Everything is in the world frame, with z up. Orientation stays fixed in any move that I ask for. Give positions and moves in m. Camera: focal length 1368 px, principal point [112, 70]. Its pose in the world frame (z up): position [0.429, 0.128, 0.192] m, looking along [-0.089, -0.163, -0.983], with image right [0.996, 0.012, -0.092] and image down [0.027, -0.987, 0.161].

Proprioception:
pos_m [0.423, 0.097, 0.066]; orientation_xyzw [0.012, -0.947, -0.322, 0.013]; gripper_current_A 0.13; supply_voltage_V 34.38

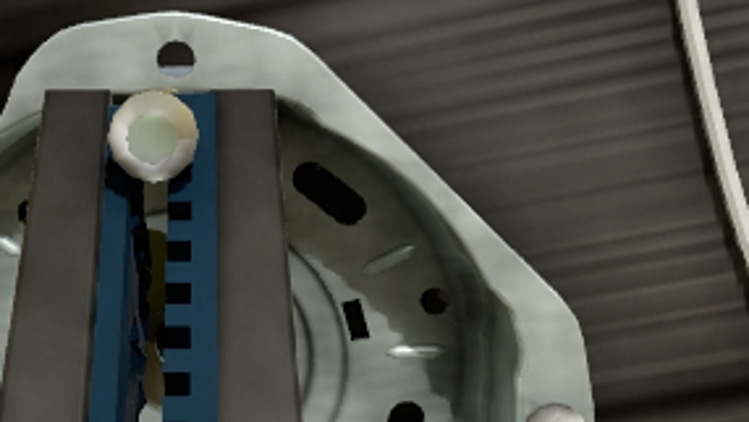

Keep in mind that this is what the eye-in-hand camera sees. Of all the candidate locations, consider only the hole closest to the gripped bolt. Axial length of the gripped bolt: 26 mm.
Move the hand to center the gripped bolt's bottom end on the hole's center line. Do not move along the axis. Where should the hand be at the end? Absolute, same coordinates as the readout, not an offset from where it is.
[0.423, 0.097, 0.066]
